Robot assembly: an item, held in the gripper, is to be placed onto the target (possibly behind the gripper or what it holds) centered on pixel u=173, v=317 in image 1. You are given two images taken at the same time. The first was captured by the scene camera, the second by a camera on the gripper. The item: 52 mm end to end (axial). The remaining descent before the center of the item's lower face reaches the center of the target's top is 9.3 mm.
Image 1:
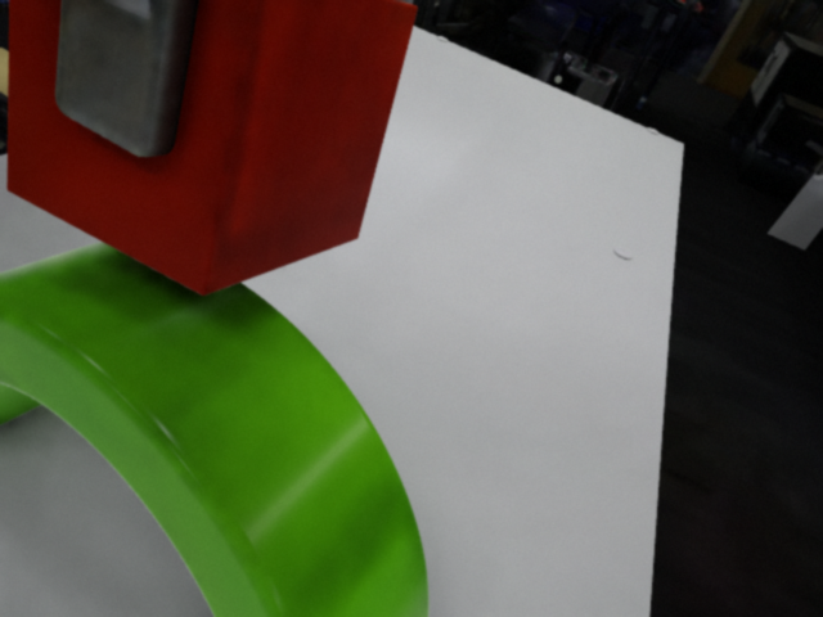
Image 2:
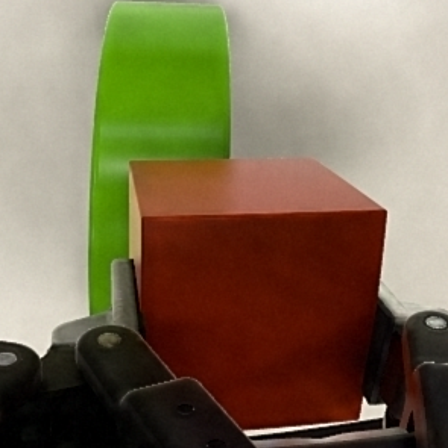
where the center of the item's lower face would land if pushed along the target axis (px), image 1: (192, 253)
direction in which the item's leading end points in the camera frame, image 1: [-0.26, 0.87, 0.42]
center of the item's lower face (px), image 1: (198, 217)
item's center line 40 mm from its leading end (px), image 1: (225, 19)
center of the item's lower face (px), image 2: (220, 247)
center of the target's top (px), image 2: (155, 273)

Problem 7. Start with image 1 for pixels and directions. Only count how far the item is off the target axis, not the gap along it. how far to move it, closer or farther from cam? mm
closer, 22.6 mm

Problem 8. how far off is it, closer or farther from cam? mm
farther, 22.6 mm
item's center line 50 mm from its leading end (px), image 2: (260, 326)

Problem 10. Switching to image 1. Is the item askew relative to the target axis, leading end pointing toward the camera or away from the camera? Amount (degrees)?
toward, 10°

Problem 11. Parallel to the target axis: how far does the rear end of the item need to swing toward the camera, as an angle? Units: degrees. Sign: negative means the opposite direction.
+10
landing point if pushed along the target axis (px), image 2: (219, 233)
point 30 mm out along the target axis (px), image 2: (150, 327)

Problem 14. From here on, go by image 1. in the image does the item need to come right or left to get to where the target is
left
